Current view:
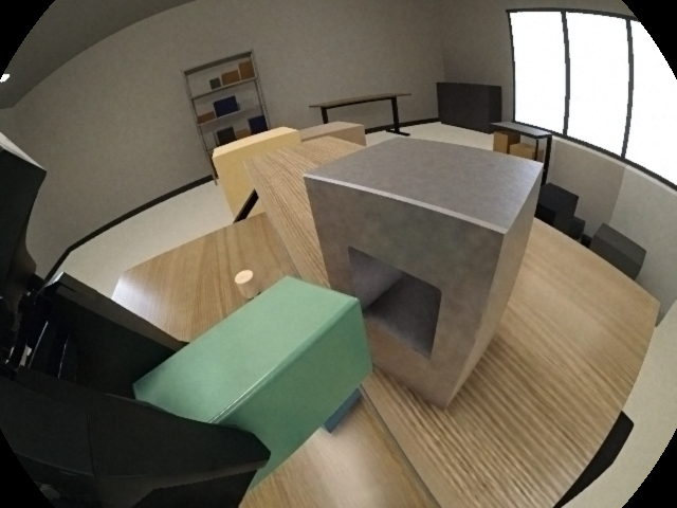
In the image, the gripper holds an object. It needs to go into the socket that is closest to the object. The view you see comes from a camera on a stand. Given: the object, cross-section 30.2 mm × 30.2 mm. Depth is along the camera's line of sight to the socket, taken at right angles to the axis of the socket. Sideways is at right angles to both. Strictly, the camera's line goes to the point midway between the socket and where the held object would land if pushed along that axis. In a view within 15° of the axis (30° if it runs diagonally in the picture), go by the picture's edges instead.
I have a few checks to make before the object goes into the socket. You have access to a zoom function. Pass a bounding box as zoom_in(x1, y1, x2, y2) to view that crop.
zoom_in(60, 128, 440, 508)
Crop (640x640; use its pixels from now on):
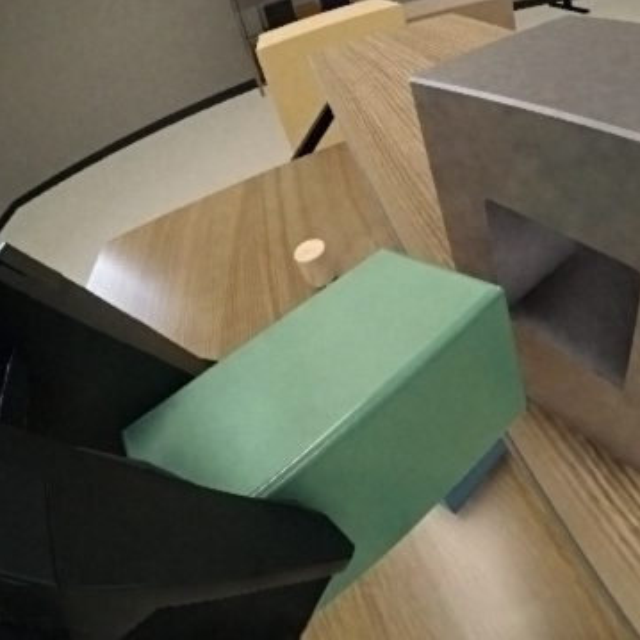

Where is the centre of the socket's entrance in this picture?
[557, 299]

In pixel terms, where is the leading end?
[456, 325]

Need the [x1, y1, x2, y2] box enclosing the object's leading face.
[383, 242, 530, 404]

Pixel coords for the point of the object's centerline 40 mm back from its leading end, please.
[290, 466]

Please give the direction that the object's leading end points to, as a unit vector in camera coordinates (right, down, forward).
[0.64, -0.46, 0.61]

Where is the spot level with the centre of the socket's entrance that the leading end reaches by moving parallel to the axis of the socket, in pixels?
[507, 282]

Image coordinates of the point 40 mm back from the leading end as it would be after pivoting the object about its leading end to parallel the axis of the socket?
[284, 454]

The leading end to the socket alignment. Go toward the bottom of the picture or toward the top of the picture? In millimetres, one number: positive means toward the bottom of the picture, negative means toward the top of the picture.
9

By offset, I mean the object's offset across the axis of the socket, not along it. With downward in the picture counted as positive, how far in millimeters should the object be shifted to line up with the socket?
+9 mm

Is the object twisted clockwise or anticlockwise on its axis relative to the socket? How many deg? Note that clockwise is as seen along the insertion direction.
Anticlockwise, 8°

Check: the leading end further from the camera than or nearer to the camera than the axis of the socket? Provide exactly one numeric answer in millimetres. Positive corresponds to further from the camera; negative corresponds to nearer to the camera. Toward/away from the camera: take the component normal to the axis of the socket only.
11

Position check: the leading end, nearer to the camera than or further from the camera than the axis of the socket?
Further

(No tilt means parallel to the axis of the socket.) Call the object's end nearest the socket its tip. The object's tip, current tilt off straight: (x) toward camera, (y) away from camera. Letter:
y

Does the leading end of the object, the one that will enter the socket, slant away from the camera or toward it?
away
